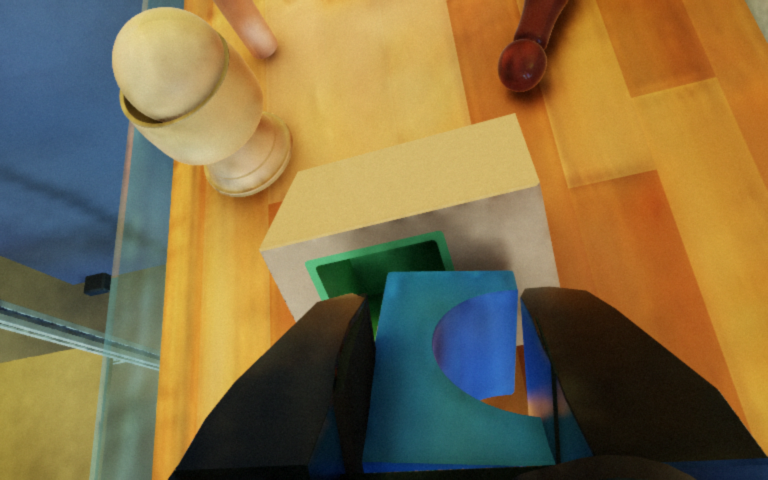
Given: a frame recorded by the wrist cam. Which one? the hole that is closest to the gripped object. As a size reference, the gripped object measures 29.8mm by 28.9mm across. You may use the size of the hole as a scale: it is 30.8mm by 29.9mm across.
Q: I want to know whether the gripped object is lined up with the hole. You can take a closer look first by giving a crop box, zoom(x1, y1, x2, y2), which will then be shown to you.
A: zoom(270, 10, 740, 480)
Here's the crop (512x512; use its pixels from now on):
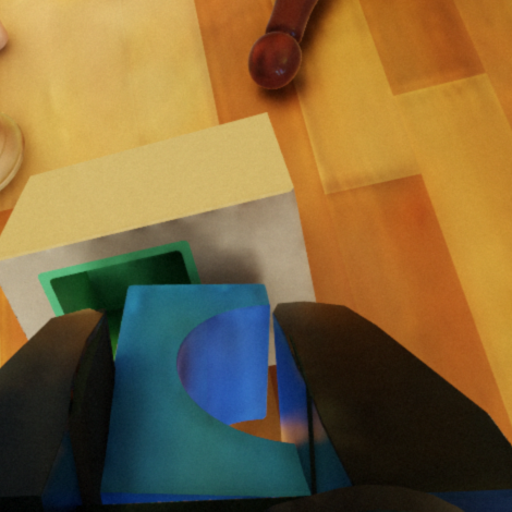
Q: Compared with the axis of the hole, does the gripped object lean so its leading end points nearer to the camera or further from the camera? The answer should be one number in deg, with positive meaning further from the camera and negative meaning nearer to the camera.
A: 8
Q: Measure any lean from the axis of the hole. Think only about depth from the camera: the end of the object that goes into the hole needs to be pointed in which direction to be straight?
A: Toward the camera
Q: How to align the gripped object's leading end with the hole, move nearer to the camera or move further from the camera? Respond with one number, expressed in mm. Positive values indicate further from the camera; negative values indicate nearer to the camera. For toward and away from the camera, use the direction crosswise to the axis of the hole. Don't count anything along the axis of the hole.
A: -2.3
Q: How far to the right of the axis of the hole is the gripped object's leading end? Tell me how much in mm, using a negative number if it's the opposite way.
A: 14.8
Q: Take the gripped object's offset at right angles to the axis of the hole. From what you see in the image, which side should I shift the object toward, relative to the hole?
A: The left
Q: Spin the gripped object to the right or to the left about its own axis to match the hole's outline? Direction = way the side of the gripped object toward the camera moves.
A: left
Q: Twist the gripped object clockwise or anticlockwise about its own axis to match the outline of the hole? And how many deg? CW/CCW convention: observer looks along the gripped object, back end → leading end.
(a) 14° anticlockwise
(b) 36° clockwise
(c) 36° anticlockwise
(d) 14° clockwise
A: a
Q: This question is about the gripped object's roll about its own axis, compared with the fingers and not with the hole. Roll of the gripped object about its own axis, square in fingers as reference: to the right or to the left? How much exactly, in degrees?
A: right, 5°
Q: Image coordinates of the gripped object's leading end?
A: (196,339)
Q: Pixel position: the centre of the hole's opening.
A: (132,317)
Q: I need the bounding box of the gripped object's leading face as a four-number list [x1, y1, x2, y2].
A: [127, 281, 265, 393]
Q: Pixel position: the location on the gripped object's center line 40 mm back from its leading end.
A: (200,467)
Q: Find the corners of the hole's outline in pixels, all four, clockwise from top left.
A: (48,279), (180,249), (213,352), (92,375)
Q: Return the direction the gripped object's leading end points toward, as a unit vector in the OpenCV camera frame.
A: [0.09, -0.40, 0.91]
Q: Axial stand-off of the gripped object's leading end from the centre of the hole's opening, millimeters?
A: 4.2 mm
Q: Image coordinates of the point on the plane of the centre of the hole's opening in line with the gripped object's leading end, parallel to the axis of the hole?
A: (196,328)
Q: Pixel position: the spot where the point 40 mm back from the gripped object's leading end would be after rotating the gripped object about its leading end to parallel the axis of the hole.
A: (201,492)
